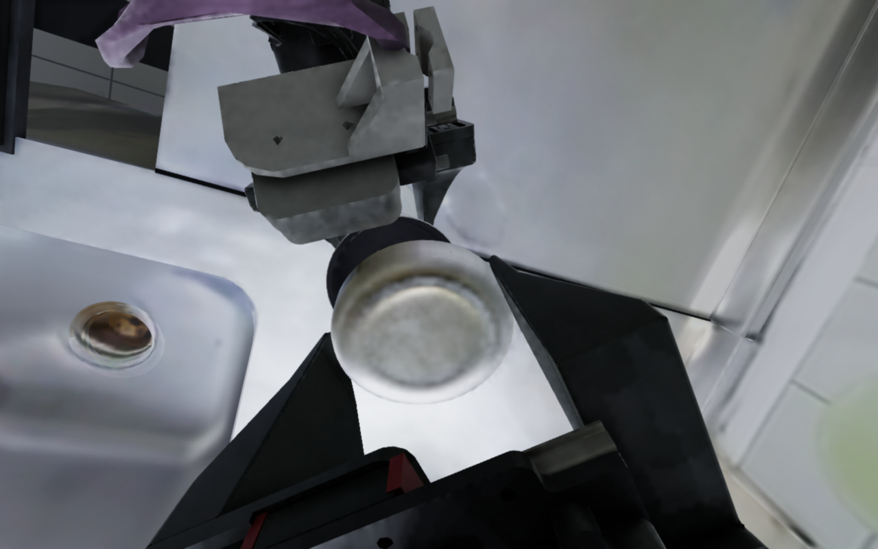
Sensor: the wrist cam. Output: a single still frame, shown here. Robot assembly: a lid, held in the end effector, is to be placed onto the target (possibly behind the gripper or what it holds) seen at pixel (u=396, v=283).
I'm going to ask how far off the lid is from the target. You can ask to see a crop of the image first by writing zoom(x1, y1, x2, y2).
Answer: zoom(240, 160, 560, 480)
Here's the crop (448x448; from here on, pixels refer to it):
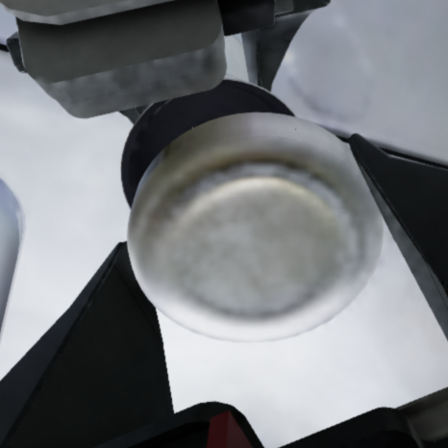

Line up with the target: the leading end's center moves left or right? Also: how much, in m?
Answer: Left, 0.0064 m

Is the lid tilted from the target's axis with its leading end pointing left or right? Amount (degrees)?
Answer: Right, 6°

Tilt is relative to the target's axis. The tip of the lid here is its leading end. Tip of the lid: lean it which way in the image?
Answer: Left

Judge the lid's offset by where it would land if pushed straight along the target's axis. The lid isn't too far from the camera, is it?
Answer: Yes, it is.

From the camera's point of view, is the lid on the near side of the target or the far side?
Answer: The far side.

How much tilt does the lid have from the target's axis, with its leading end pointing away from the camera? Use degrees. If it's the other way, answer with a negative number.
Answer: -8
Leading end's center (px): (255, 224)
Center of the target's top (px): (219, 173)
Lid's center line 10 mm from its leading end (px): (258, 246)
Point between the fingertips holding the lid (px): (259, 232)
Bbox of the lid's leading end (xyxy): [132, 112, 375, 316]
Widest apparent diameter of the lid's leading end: 244 px
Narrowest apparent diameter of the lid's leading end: 203 px
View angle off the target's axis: 20°
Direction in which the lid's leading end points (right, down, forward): [-0.09, -0.47, 0.88]
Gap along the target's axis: 0.0377 m
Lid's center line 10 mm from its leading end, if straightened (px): (261, 240)
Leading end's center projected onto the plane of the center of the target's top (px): (240, 176)
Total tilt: 10°
